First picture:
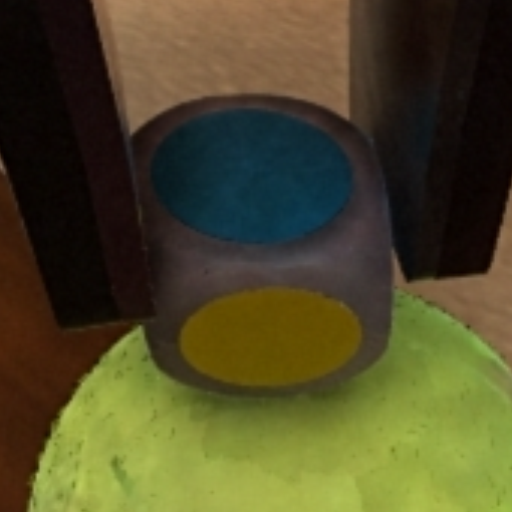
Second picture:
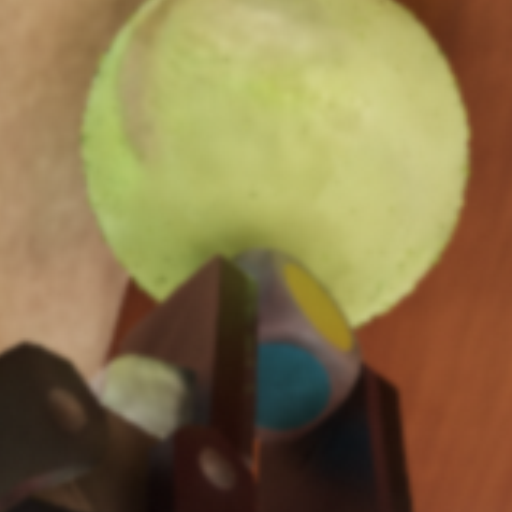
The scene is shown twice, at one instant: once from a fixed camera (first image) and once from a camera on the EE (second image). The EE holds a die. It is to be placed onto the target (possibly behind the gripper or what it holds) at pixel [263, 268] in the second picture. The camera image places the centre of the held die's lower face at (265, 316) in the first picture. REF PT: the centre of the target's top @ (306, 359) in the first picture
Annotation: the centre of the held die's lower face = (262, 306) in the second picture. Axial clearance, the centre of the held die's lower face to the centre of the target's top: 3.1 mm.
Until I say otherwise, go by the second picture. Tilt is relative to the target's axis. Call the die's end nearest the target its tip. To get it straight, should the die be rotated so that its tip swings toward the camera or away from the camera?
Toward the camera
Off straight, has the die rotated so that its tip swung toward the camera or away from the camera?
Away from the camera
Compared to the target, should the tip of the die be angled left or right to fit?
Right.
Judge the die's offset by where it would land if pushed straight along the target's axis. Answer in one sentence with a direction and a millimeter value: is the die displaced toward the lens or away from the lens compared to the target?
It is displaced 4.7 mm away from the lens.
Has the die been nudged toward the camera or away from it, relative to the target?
Away from it
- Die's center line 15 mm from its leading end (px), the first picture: (261, 206)
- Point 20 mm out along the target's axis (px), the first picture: (307, 191)
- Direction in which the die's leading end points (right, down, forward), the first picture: [-0.10, 0.49, 0.86]
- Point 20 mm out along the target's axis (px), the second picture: (255, 359)
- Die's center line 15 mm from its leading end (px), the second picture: (267, 367)
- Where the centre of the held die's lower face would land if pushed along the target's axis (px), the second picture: (263, 293)
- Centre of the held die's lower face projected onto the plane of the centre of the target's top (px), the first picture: (266, 338)
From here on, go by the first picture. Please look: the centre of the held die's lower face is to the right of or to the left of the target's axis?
Left
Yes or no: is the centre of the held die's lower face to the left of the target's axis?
Yes
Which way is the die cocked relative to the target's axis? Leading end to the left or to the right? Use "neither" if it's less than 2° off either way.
neither
